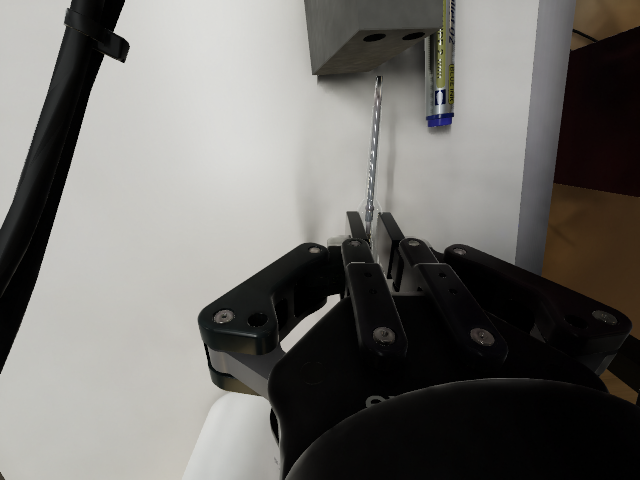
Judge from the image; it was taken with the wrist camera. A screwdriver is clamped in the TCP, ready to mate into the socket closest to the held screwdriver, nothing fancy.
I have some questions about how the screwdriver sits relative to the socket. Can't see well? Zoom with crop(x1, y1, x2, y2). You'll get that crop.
crop(300, 0, 440, 140)
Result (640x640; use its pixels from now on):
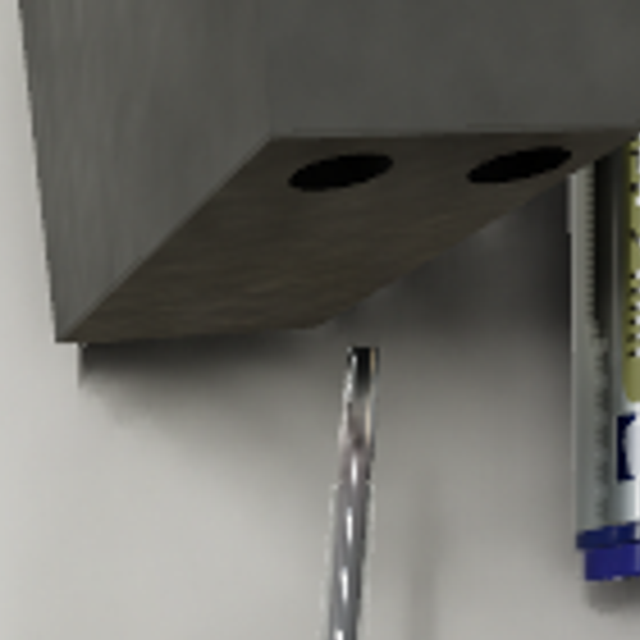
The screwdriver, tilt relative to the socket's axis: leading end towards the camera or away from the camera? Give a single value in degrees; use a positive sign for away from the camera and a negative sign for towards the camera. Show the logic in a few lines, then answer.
If it were straight, the screwdriver would be seen about 80° from end-on
It's seen about 77° from end-on
Its back end leans 80 - 77 = 3° towards the camera, so its leading end points away from the camera
=> 3
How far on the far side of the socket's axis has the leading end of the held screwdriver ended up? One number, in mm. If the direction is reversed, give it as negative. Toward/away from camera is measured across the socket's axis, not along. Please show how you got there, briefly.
Leading end at (364,348), socket at (340,172)
Gap along the axis ≈ 16.2 mm
Pushed straight in, it lands at (356,176)
Its miss has a component of 6.4 px away from the camera
Scale that way ≈ 2.94 px/mm
Offset = 6.4 / 2.94 = 2.2 mm
=> 2.2
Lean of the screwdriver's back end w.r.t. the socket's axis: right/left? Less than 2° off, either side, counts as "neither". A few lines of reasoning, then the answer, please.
Leading end at (364,348)
20 mm back along its center line: (349,545)
If it were straight, that would be at (373,544)
The difference has a component of 23.9 px left
At about 9.08 px/mm, that's 23.9 / 9.08 = 2.6 mm
Its back end leans asin(2.6 / 20) = 7° that way, so its leading end points right
=> left
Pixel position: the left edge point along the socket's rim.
(288,182)
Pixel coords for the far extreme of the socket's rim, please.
(341,188)
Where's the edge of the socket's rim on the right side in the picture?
(393,162)
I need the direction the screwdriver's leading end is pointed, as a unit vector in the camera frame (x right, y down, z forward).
[0.03, -0.96, -0.27]
